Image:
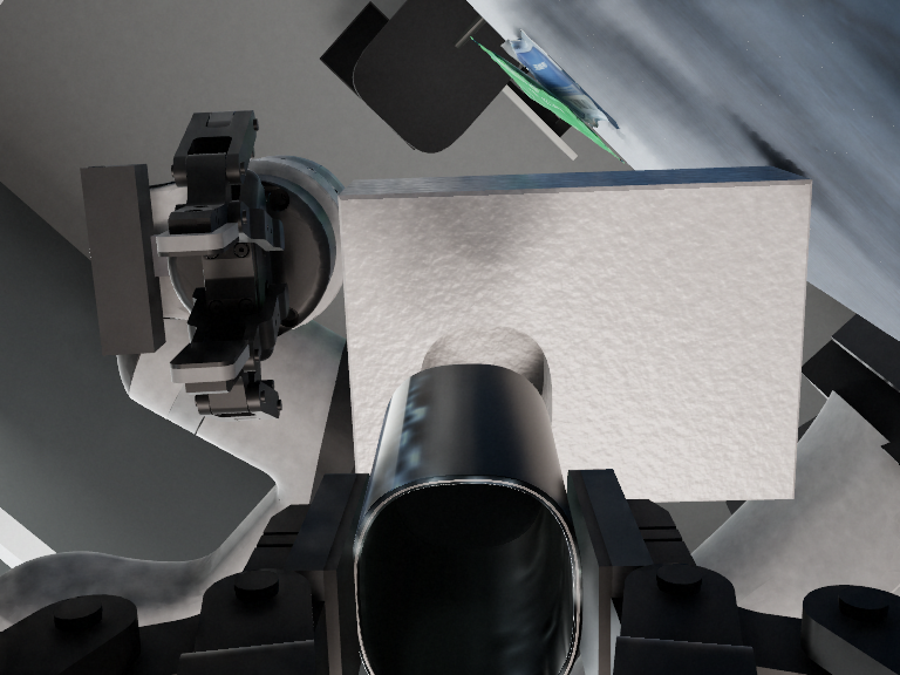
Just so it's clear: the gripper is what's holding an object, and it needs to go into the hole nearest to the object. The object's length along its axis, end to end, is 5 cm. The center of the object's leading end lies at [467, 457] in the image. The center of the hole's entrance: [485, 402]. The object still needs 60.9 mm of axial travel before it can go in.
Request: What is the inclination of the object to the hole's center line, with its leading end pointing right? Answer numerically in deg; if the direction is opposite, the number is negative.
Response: 0
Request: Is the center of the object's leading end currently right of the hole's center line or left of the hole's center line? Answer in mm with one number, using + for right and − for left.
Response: -4.1
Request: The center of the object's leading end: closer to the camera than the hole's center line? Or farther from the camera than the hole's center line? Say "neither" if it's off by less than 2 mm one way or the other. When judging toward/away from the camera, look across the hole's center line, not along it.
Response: closer
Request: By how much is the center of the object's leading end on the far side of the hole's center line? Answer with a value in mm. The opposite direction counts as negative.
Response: -10.1
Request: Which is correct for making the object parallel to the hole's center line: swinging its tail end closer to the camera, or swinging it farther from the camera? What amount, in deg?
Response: closer, 1°
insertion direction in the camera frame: [0.02, -0.26, 0.97]
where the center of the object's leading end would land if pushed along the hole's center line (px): [468, 363]
